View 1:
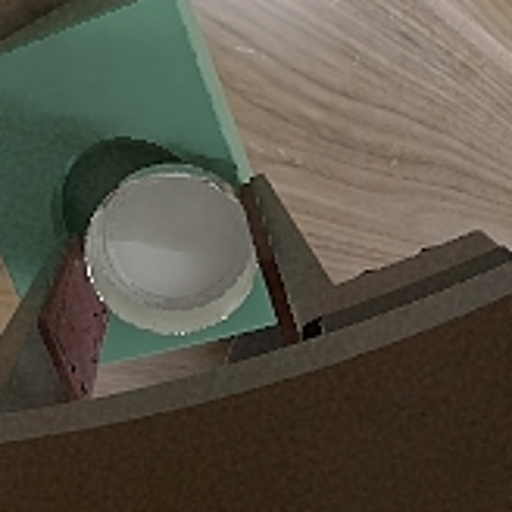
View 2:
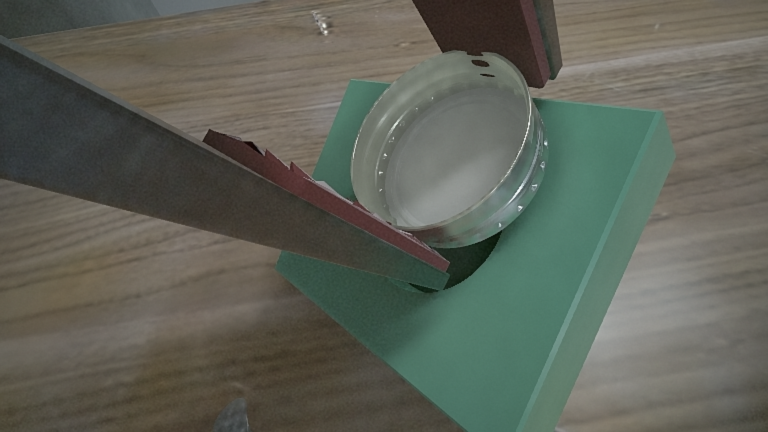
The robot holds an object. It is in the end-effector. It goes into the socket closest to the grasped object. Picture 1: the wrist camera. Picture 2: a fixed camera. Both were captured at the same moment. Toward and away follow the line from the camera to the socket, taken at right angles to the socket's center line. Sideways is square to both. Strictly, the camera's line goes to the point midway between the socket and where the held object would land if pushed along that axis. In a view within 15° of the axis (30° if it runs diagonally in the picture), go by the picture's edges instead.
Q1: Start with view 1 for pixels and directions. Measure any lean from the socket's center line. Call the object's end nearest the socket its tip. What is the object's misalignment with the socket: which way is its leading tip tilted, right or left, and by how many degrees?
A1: Left, 8 degrees

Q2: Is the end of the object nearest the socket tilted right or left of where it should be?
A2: left

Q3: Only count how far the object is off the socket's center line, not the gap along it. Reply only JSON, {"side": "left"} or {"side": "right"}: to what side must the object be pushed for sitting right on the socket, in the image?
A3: {"side": "left"}

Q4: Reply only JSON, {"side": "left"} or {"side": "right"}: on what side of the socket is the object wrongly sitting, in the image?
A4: {"side": "right"}

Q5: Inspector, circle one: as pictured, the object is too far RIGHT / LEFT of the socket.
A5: Right

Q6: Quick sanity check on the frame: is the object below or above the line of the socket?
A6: Below

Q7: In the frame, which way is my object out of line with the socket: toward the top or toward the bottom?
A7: bottom

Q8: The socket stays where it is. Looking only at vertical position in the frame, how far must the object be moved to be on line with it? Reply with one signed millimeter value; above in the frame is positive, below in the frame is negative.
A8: +3.3 mm
